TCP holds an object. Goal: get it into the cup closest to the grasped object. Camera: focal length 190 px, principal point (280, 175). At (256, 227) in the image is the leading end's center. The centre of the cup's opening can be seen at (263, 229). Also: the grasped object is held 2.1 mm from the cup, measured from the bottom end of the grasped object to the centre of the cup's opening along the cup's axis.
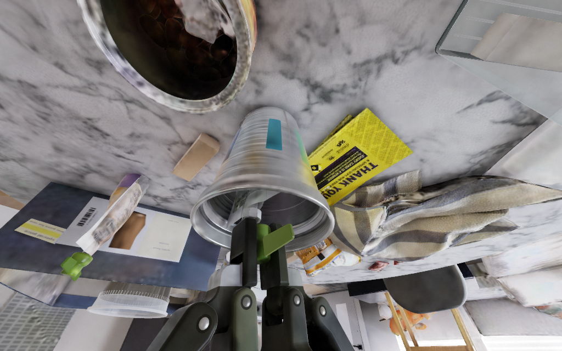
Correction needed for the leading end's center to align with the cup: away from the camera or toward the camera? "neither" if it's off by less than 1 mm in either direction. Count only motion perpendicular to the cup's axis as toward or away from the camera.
Away

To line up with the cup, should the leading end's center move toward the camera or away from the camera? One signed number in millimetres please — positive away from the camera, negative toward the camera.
+5.7

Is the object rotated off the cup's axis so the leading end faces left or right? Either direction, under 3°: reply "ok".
Left
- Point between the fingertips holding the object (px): (257, 226)
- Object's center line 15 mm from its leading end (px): (258, 250)
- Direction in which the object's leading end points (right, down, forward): [-0.17, -0.76, 0.63]
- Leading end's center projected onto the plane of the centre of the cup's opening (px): (257, 225)
